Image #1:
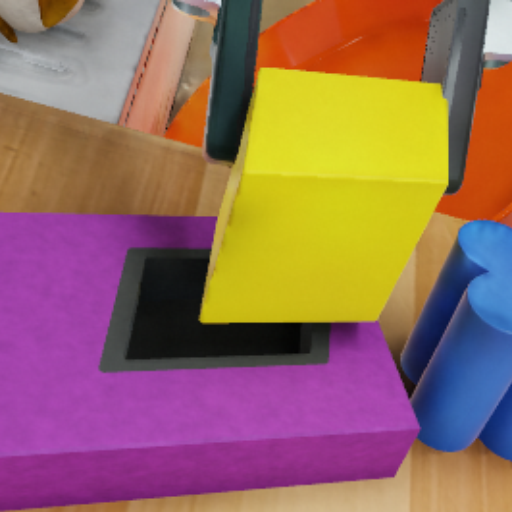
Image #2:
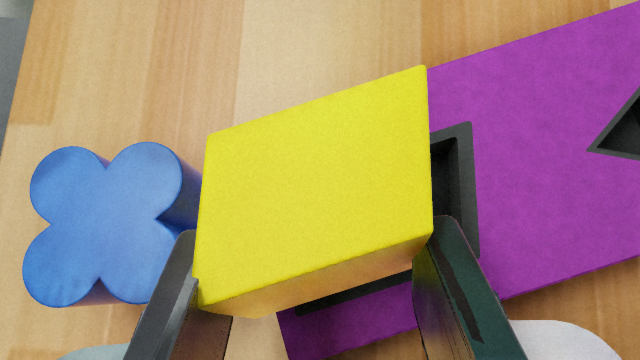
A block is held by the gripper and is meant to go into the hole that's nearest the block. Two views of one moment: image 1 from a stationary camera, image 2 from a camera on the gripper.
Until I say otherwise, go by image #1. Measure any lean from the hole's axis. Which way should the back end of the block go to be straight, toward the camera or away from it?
Away from the camera, by 3.4°.
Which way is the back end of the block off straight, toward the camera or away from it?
Toward the camera, by 3.4°.
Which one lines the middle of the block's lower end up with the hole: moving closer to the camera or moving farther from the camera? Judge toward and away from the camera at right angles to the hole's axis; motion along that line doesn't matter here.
Closer
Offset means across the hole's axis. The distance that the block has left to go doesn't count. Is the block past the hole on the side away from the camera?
Yes
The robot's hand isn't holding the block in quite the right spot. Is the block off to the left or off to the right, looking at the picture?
It's off to the right.
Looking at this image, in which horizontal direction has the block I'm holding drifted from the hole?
To the right.
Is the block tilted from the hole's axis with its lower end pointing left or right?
Left
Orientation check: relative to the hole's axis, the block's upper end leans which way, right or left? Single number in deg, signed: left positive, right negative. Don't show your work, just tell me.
-2.6
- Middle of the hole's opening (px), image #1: (227, 305)
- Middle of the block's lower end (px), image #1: (296, 272)
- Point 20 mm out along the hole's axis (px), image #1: (245, 235)
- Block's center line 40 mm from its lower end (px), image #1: (354, 124)
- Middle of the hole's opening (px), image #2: (386, 215)
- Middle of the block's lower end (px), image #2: (334, 232)
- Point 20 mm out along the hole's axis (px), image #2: (391, 199)
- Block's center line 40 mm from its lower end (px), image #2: (312, 182)
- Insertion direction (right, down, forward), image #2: [0.08, 0.24, 0.97]
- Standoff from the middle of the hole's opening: 8 mm
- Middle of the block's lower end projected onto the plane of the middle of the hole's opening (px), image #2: (336, 236)
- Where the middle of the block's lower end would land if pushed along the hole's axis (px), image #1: (287, 300)
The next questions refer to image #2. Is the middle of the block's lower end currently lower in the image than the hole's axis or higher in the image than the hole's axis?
Lower
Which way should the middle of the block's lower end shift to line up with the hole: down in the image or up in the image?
Up
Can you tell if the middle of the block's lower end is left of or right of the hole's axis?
Left
